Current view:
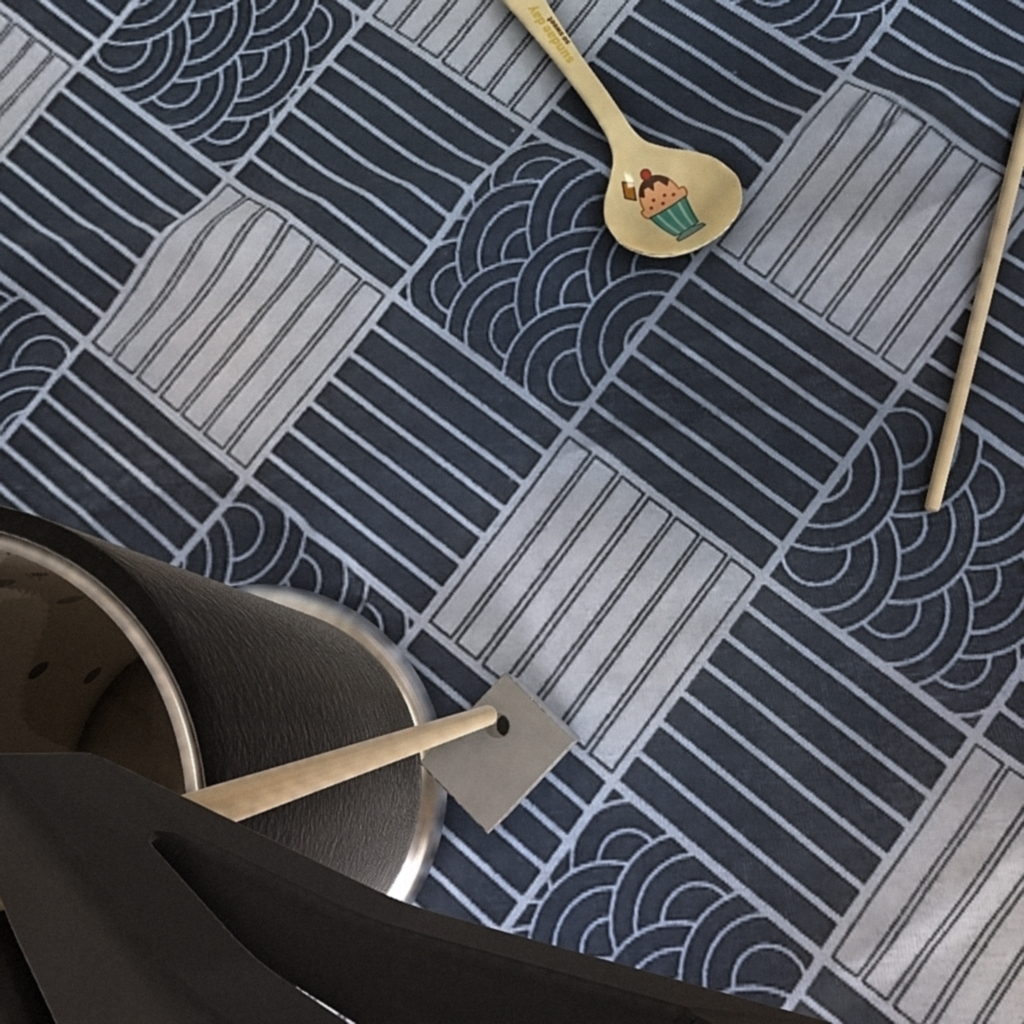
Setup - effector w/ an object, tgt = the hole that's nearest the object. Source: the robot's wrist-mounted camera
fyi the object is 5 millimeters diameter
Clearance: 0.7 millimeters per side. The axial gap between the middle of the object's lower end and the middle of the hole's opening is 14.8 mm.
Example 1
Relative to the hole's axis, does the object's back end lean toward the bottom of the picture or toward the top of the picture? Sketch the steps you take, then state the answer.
Leading end at [488, 715]
50 mm back along its center line: [433, 733]
If it were straight, that would be at [458, 713]
The difference has a component of 20.0 px toward the bottom of the picture
At about 5.21 px/mm, that's 20.0 / 5.21 = 3.8 mm
Its back end leans asin(3.8 / 50) = 4° that way, so its leading end points toward the top of the picture
=> Down
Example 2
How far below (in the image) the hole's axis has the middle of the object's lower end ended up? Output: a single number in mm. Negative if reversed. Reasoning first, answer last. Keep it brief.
Leading end at [488, 715], hole at [497, 725]
Gap along the axis ≈ 14.8 mm
Pushed straight in, it lands at [494, 715]
Its miss has a component of 10.1 px toward the top of the picture
Scale that way ≈ 3.98 px/mm
Offset = 10.1 / 3.98 = 2.5 mm
=> -2.5
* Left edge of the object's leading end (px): [478, 715]
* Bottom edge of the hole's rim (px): [497, 738]
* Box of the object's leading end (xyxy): [478, 705, 497, 725]
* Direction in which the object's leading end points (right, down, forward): [0.19, 0.12, 0.97]
